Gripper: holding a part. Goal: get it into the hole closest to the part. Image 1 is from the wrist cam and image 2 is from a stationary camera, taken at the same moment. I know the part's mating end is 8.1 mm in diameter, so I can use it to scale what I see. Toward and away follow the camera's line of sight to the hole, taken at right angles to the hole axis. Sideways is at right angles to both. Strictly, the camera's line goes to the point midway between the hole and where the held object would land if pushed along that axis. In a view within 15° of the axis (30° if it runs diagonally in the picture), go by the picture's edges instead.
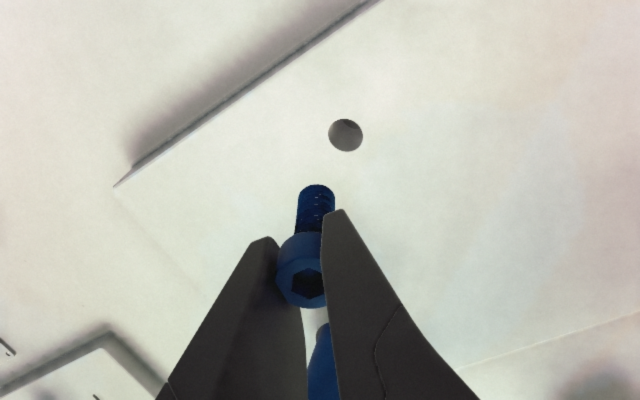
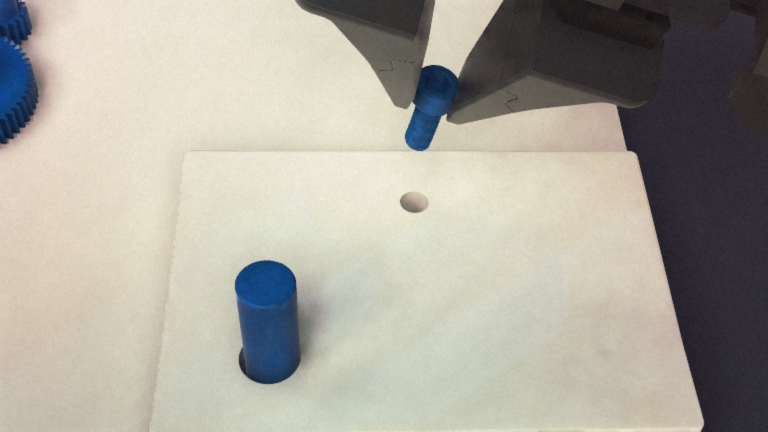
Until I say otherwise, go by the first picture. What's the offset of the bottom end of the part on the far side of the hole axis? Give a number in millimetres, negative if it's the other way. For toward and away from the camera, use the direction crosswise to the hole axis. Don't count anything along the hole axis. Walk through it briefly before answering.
The first picture: leading end at (316, 198), hole at (345, 135)
The second picture: leading end at (417, 140), hole at (414, 201)
Let g be the gap along the axis, d the offset away from the first picture's camera, and s the offset to the right in the first picture
s ≈ 0.6 mm
In the first picture it looks 15.0 mm out along the axis: 0.47 g + 0.88 d = 15.0
In the second picture it looks 18.3 mm out along the axis: 0.66 g - 0.45 d - 0.6 s = 18.3
Solving: g = 29.2 mm, d = 1.4 mm
So: 1.4

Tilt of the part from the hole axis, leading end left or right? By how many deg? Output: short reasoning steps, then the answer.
Leading end at (316, 198)
20 mm back along its center line: (311, 255)
If it were straight, that would be at (290, 251)
The difference has a component of 20.8 px right
At about 5.22 px/mm, that's 20.8 / 5.22 = 4.0 mm
Its rear end leans asin(4.0 / 20) = 12° that way, so its leading end points left
So: 12 deg left

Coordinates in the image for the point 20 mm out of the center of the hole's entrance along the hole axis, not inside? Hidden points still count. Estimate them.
(326, 172)

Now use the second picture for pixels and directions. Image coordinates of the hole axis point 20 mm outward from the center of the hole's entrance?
(418, 158)

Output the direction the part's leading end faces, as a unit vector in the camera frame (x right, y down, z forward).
[-0.18, 0.52, 0.83]

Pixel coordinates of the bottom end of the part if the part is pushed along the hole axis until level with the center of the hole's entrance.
(411, 204)

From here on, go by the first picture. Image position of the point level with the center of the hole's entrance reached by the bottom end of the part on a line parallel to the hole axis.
(345, 141)

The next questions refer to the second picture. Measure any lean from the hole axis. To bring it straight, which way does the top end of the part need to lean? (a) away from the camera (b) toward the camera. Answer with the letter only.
a

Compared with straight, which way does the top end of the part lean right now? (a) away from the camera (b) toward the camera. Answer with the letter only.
b
